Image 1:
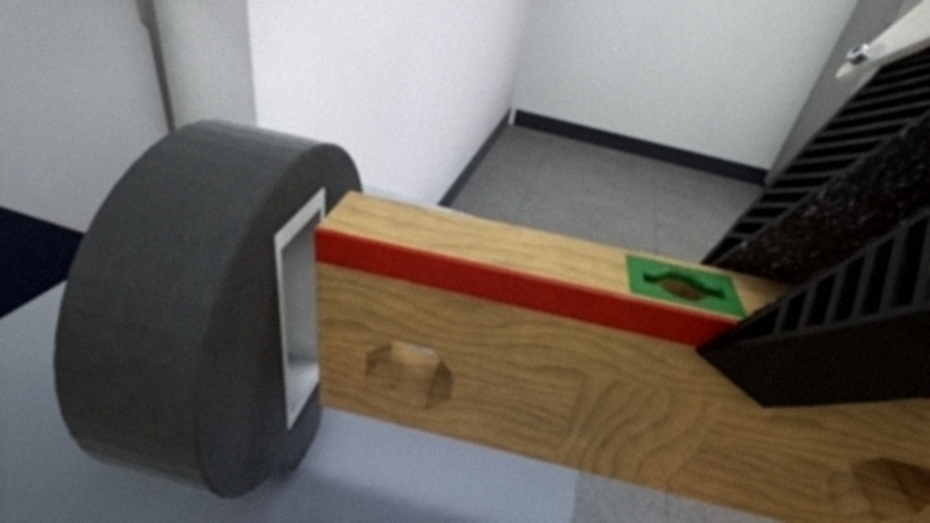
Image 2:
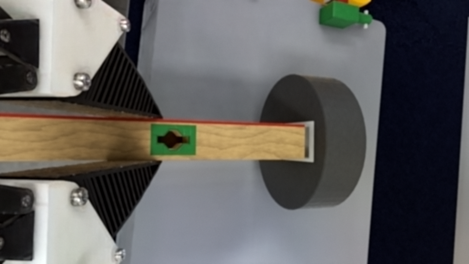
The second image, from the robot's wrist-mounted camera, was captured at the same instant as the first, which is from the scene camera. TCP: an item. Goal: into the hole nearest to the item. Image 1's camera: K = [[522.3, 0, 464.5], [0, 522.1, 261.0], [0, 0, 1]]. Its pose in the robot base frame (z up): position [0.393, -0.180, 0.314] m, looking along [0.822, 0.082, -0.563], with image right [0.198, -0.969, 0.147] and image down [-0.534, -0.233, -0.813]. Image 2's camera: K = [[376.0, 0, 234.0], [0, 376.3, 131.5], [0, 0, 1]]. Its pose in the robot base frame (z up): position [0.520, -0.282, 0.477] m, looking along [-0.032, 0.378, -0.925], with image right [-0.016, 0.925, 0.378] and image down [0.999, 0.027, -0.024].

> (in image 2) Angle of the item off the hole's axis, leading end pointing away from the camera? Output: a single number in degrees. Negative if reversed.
+1.2
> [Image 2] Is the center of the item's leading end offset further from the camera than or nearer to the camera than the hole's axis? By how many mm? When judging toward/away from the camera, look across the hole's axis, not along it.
Nearer, 8.8 mm
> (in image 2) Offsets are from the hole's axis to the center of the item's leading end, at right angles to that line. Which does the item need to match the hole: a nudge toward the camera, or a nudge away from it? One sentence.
It needs a nudge away from the camera.
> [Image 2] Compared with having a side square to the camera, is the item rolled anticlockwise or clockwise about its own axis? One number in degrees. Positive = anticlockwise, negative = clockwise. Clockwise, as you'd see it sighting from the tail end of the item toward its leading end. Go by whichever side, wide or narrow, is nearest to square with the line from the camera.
-0.2
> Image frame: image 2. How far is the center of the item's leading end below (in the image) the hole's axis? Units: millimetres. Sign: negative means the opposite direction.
-0.1
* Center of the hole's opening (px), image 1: [305, 316]
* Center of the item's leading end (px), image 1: [333, 303]
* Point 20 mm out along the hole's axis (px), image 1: [361, 330]
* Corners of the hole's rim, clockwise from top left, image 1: [321, 206], [322, 362], [290, 414], [280, 250]
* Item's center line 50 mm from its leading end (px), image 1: [483, 338]
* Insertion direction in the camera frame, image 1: [-0.97, -0.23, 0.08]
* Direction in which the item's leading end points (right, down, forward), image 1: [-0.97, -0.21, 0.09]
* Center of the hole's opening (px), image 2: [286, 141]
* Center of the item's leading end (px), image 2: [281, 141]
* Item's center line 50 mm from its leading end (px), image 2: [225, 140]
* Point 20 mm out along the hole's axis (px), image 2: [265, 141]
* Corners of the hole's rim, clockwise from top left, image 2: [267, 127], [309, 124], [309, 158], [267, 155]
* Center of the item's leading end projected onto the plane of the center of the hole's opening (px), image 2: [291, 141]
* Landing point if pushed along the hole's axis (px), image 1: [304, 296]
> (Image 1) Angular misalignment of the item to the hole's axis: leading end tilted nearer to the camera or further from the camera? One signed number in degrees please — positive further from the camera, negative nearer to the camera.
+0.6
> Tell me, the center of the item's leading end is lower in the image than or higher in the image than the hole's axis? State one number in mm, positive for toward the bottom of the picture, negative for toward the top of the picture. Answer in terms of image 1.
-6.3
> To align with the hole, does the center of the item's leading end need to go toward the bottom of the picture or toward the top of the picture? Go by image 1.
Down
